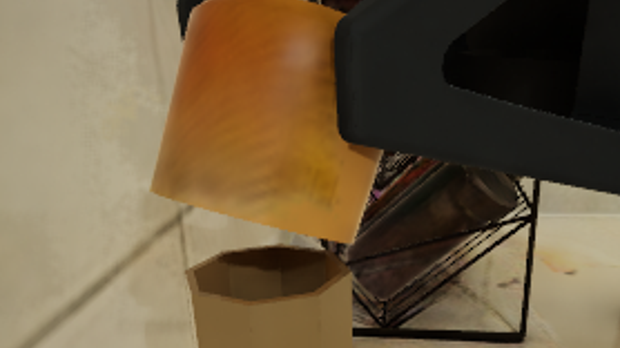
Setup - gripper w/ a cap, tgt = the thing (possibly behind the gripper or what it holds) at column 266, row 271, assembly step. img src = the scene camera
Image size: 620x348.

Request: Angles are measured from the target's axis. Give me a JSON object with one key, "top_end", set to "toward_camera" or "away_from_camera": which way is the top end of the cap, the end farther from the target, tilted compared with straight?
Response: {"top_end": "away_from_camera"}

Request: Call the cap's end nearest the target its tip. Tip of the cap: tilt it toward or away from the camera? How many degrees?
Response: Away, 13°

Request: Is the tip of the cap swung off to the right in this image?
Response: No.

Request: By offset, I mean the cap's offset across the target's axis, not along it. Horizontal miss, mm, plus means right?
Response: -1.5 mm
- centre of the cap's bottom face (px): x=253, y=216
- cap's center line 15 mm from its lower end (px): x=276, y=121
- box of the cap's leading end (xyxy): [149, 190, 354, 243]
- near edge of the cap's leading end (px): x=261, y=224
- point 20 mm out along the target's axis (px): x=257, y=149
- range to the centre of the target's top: 11.0 cm
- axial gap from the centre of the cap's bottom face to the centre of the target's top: 0.0098 m
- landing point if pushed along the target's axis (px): x=257, y=274
